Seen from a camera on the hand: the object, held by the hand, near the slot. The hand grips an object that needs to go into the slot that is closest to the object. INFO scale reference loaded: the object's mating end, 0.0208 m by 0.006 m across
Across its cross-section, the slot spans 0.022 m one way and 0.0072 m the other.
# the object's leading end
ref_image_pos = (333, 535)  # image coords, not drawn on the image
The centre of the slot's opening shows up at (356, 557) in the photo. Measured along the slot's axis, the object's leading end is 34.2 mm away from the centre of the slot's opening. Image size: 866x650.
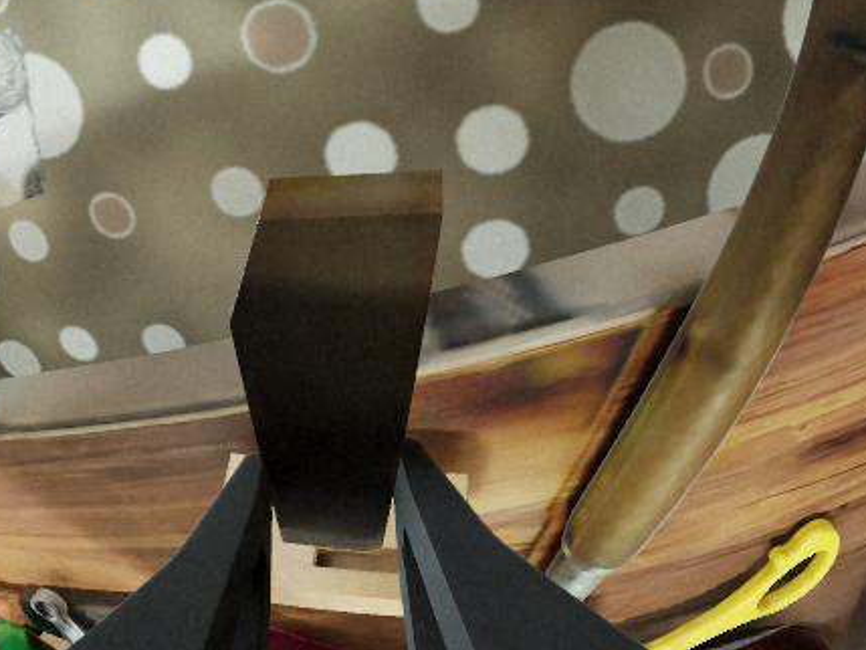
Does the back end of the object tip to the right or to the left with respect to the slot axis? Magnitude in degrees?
Right, 1 deg
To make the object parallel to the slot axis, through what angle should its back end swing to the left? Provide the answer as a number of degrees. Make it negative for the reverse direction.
1
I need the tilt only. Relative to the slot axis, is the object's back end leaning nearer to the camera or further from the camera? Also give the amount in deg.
0 deg
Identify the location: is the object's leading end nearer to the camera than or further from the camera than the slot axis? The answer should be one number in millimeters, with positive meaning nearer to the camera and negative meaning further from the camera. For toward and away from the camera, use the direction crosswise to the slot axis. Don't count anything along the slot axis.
5.2
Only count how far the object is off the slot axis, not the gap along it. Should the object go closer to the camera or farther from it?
Farther
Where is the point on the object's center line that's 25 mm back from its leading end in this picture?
(332, 492)
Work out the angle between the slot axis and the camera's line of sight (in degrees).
17 deg
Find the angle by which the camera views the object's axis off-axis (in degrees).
19 deg
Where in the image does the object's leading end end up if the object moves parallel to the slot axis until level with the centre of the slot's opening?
(336, 577)
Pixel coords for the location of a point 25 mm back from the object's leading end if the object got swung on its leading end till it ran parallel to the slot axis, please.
(329, 491)
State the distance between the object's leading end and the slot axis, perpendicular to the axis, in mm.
7.3 mm
